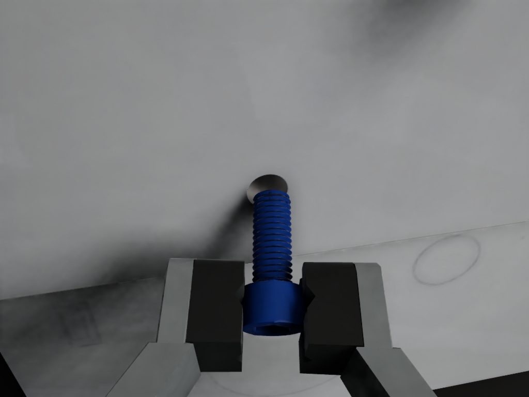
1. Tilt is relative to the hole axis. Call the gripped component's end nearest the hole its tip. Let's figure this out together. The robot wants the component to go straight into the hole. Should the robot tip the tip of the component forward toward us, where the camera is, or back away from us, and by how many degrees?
Back away from us, 21 degrees.

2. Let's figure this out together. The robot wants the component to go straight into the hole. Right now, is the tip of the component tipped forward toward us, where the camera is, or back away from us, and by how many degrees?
Forward toward us, 21 degrees.

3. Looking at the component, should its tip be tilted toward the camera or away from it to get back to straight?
away

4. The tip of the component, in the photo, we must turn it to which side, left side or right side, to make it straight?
left

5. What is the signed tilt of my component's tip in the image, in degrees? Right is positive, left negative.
16°
